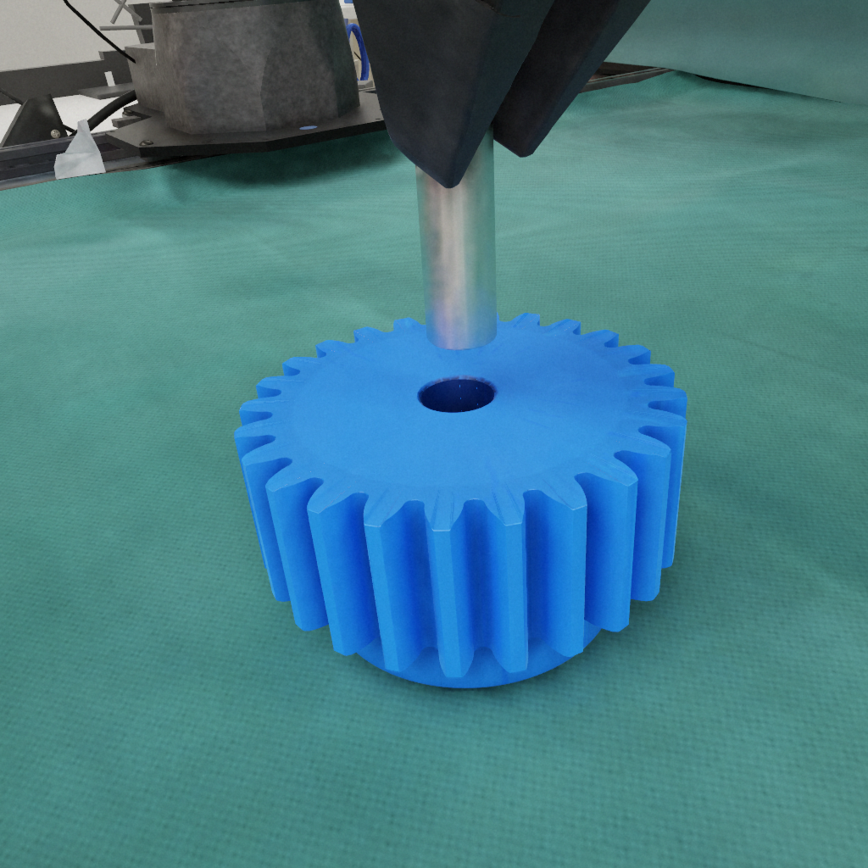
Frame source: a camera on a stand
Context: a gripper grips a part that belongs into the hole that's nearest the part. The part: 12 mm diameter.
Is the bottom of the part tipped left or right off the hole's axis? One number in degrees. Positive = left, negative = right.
1
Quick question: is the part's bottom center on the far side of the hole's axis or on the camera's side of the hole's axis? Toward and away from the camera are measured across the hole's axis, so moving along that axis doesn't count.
camera's side
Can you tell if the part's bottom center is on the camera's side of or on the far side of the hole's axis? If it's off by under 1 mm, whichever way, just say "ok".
camera's side
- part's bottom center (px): (461, 336)
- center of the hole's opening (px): (457, 393)
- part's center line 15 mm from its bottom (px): (458, 251)
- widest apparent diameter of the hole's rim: 74 px
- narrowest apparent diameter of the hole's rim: 34 px
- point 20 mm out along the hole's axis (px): (450, 289)
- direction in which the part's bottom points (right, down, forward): [0.06, 0.86, 0.52]
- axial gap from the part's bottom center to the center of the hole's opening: 12.7 mm
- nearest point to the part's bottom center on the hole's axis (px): (452, 328)
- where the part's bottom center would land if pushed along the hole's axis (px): (465, 401)
